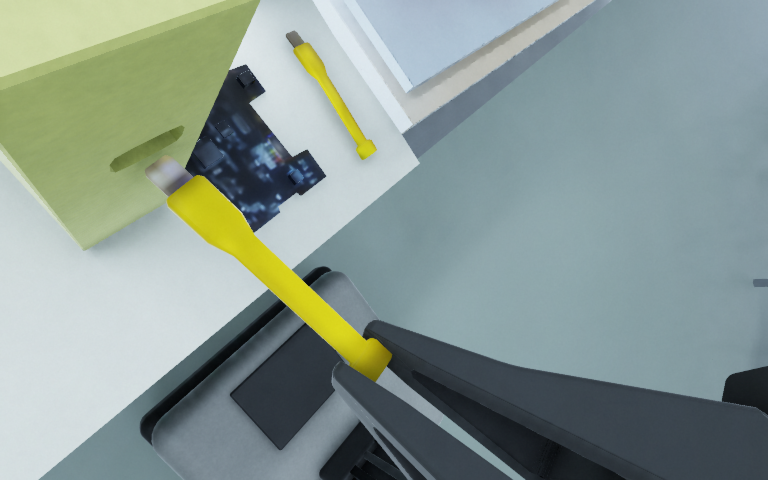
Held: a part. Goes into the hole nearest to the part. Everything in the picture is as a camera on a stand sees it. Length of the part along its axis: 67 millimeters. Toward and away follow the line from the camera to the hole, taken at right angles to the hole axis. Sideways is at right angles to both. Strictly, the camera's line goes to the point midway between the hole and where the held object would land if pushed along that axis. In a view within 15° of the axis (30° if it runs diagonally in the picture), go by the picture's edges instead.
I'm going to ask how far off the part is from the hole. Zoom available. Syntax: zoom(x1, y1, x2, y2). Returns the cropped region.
zoom(120, 90, 330, 300)
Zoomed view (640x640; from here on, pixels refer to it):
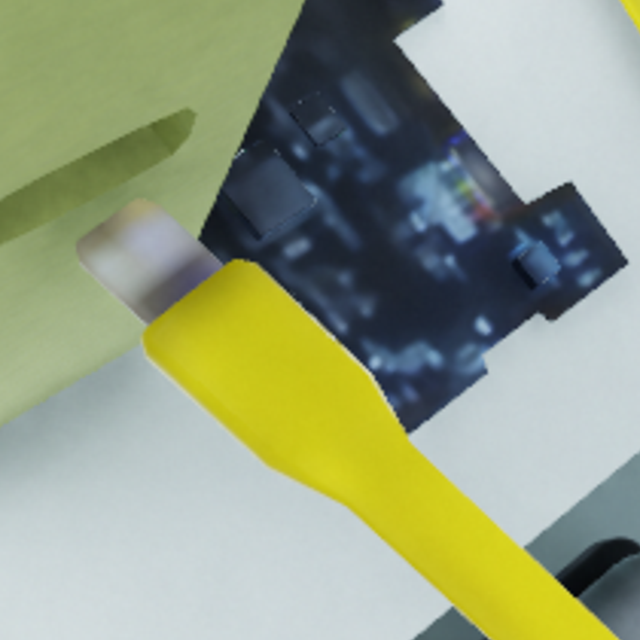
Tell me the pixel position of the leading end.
(107, 222)
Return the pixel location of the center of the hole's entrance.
(86, 179)
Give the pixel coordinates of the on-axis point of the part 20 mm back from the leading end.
(336, 435)
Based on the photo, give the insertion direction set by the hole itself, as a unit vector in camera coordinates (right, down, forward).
[-0.55, -0.80, -0.23]
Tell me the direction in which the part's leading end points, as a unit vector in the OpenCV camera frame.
[-0.68, -0.70, -0.21]
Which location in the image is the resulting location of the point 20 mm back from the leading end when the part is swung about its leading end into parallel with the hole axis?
(302, 462)
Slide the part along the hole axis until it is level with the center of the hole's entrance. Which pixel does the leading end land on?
(85, 195)
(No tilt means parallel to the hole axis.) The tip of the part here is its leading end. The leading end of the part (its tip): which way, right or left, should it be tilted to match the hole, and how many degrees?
Right, 8°
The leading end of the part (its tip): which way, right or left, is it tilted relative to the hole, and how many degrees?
Left, 8°
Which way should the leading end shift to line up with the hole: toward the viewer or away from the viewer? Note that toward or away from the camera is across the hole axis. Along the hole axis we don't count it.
toward
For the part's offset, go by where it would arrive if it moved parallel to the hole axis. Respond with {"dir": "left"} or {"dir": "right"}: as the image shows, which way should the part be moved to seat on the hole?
{"dir": "right"}
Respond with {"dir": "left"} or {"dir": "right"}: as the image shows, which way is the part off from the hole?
{"dir": "left"}
